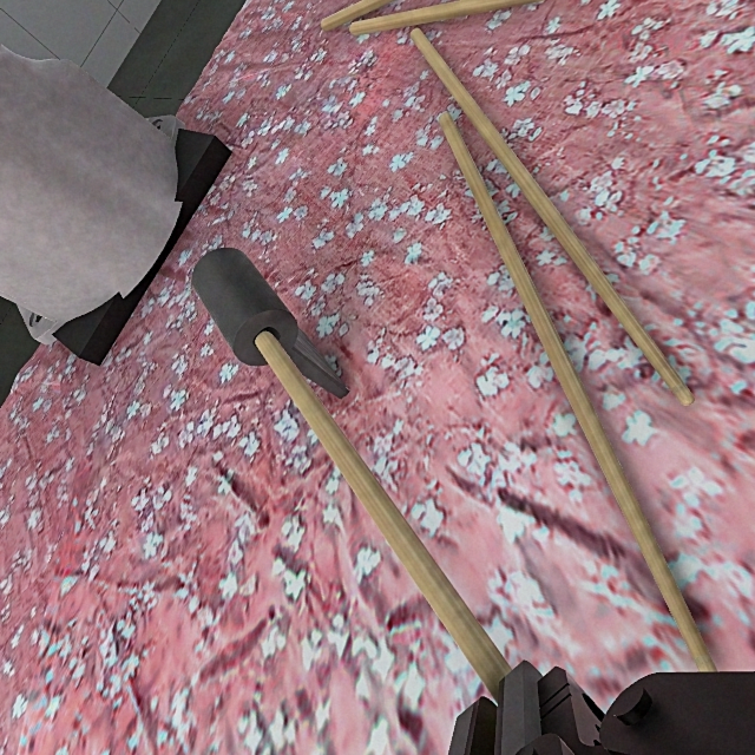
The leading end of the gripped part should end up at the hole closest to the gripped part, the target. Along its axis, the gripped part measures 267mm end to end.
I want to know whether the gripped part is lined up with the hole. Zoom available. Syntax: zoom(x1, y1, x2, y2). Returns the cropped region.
zoom(180, 300, 320, 440)
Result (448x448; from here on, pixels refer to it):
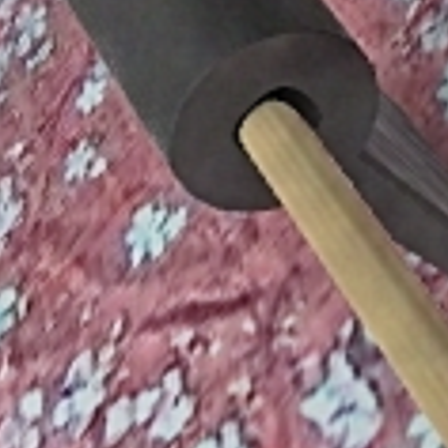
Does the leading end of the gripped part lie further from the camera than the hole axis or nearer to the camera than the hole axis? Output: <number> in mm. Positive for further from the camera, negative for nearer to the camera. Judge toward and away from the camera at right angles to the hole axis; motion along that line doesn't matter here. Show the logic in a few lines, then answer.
Leading end at (264, 118), hole at (278, 125)
Gap along the axis ≈ 8.5 mm
Pushed straight in, it lands at (235, 76)
Its miss has a component of 64.4 px nearer to the camera
Scale that way ≈ 6.27 px/mm
Offset = 64.4 / 6.27 = 10.3 mm
Final answer: -10.3
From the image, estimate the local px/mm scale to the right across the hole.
8.4
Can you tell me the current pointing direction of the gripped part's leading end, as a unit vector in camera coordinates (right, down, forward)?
[-0.51, -0.61, 0.60]
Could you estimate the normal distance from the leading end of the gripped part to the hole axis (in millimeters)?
10.3 mm
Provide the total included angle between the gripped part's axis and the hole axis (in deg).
1°
